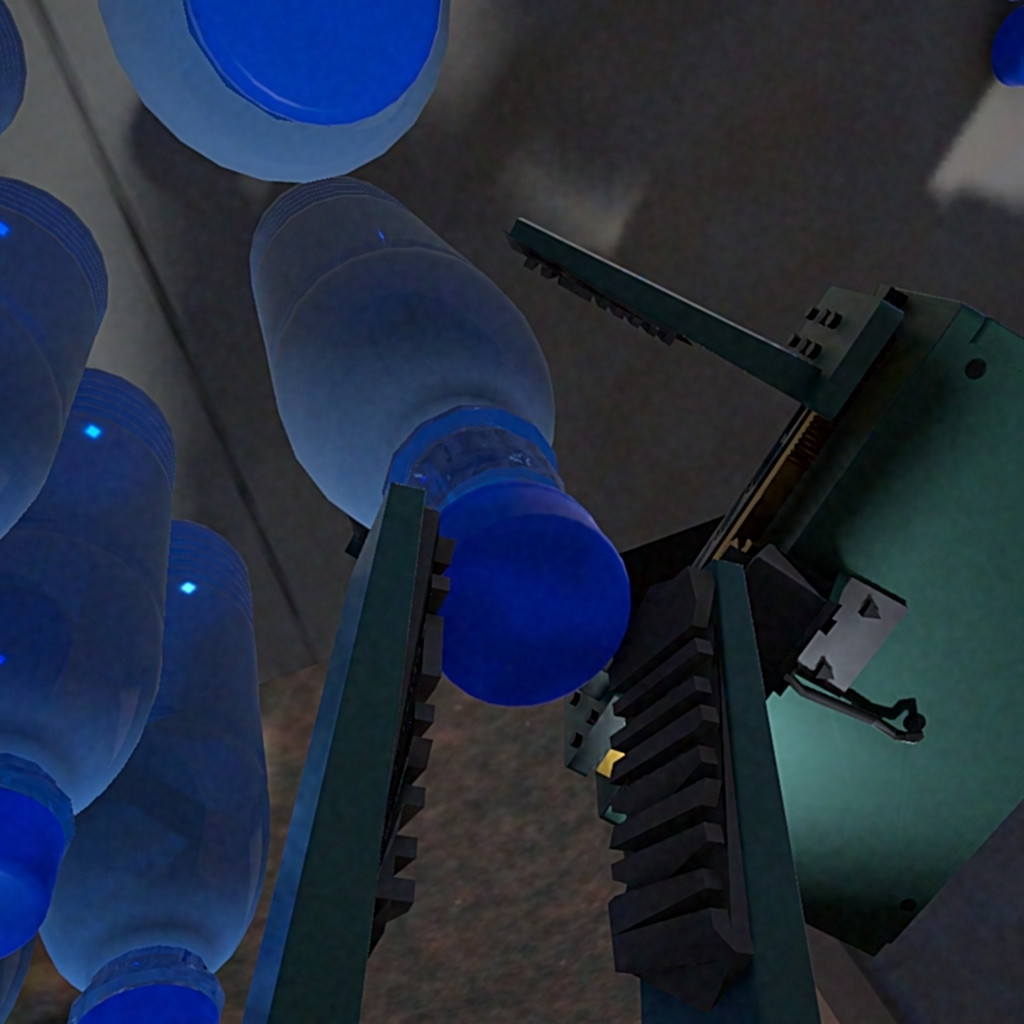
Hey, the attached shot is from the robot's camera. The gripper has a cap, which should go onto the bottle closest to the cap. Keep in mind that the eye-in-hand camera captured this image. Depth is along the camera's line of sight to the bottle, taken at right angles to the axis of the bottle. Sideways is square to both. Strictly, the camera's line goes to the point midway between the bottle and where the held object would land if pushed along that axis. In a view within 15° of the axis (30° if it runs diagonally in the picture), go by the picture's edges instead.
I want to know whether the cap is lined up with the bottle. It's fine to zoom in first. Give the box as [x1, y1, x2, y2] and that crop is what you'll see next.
[330, 300, 720, 690]
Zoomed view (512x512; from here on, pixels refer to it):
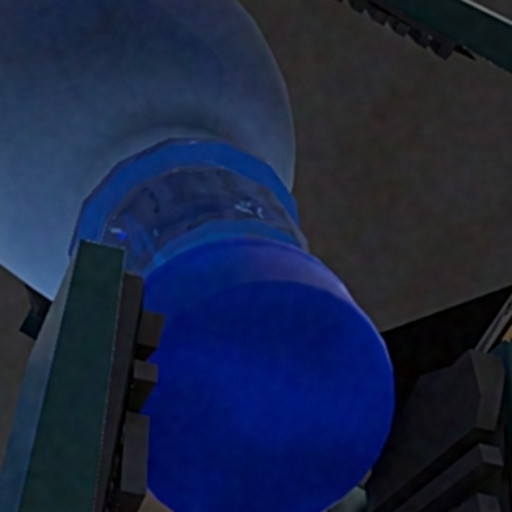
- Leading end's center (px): (234, 362)
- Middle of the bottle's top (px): (224, 309)
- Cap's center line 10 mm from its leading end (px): (258, 402)
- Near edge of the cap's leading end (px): (172, 256)
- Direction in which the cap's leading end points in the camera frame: [-0.24, -0.35, 0.91]
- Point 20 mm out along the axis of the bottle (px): (278, 400)
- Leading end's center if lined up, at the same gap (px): (258, 366)
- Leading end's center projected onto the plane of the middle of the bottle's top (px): (202, 305)

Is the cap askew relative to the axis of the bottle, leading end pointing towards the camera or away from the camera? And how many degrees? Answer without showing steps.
8 degrees away

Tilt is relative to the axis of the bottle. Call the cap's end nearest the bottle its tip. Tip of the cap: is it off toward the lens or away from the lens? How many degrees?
Away from the lens, 8°

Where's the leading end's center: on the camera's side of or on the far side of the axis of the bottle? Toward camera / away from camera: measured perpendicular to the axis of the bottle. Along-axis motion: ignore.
Camera's side
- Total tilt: 8 degrees
